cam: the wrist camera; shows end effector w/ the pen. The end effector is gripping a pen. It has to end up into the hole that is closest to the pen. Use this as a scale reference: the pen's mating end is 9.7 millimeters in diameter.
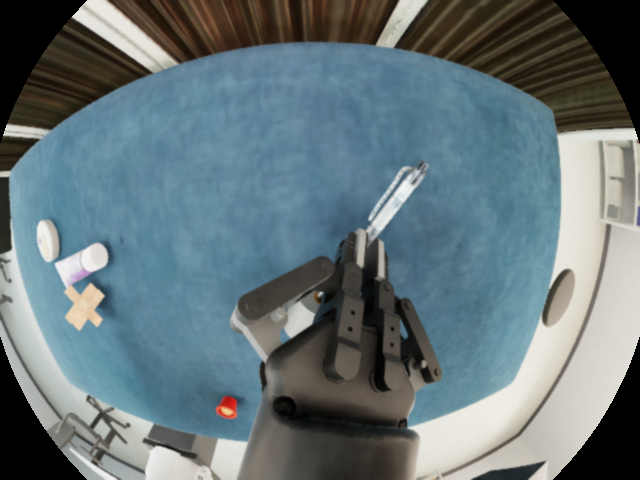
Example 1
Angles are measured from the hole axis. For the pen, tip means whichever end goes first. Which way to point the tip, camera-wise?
Toward the camera.
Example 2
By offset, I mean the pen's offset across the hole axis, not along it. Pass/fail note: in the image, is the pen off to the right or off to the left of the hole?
Off to the left
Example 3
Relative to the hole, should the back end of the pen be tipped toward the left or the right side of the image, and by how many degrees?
Toward the left side, 8 degrees
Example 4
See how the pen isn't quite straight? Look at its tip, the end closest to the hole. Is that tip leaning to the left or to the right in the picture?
Left
